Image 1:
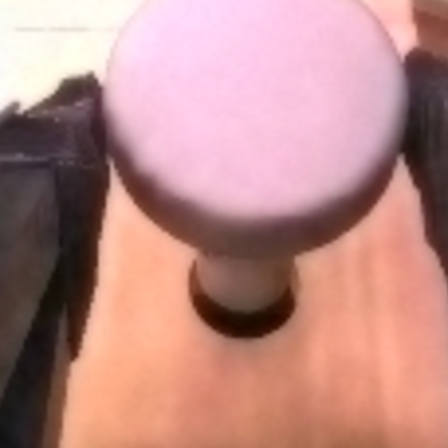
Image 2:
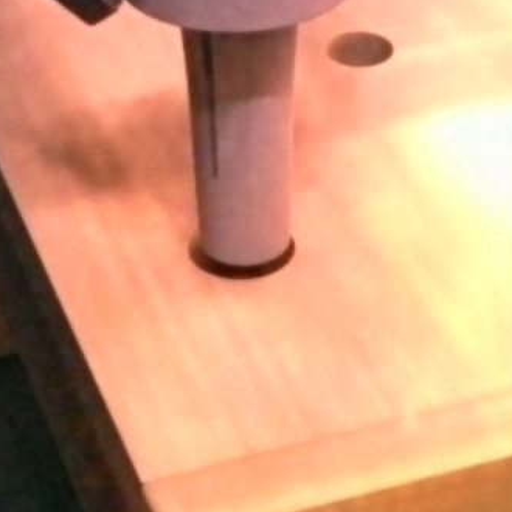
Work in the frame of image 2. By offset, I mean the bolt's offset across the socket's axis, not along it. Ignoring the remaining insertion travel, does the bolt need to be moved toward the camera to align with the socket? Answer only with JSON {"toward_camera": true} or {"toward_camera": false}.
{"toward_camera": false}
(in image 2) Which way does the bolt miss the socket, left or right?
right
